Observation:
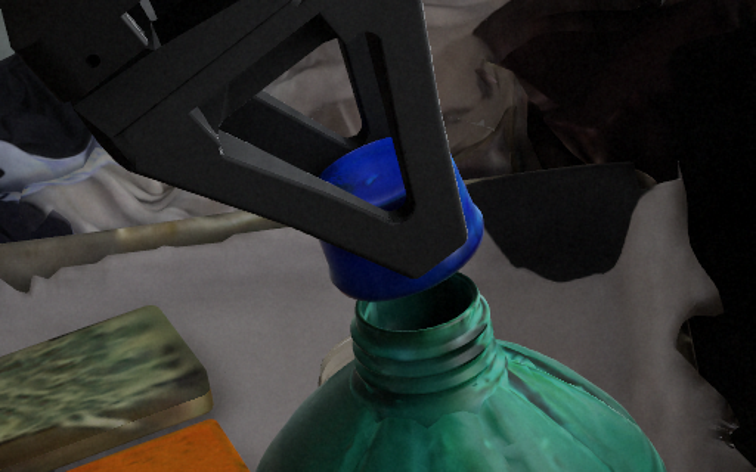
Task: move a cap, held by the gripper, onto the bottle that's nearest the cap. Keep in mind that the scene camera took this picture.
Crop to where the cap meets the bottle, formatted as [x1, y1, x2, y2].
[220, 130, 520, 430]
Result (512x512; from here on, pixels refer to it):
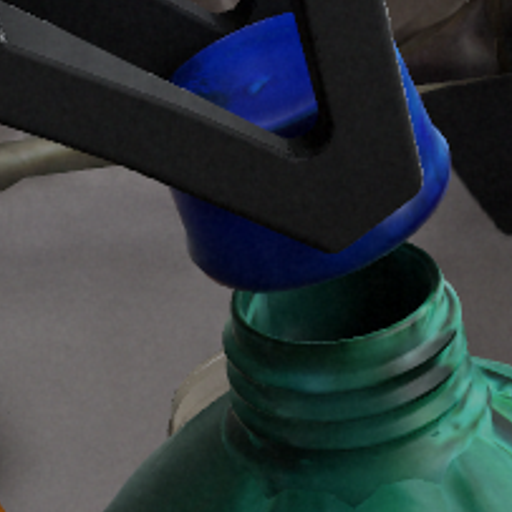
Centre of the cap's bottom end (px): (322, 209)
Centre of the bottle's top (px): (335, 288)
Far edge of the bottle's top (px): (326, 234)
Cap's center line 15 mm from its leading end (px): (280, 112)
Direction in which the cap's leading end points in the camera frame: [0.35, 0.80, 0.49]
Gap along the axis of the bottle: 11.5 mm
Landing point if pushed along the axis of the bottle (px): (334, 286)
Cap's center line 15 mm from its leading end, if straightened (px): (305, 104)

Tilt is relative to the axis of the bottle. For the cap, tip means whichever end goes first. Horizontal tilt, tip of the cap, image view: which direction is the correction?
Left

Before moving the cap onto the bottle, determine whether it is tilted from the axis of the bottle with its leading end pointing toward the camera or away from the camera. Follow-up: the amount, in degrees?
1° away
